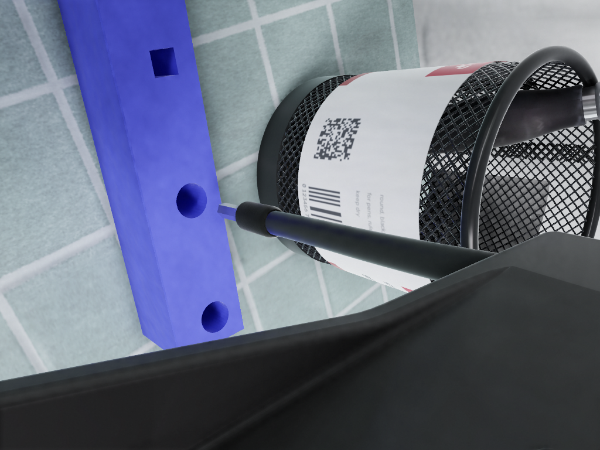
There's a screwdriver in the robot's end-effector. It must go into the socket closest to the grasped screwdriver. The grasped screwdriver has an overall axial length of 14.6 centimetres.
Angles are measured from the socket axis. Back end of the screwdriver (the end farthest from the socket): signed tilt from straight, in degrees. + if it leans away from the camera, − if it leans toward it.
-10°
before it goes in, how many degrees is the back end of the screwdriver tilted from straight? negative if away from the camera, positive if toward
+10°
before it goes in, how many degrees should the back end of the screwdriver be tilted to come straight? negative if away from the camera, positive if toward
-10°
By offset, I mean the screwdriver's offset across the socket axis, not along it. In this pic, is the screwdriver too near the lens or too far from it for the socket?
Too far
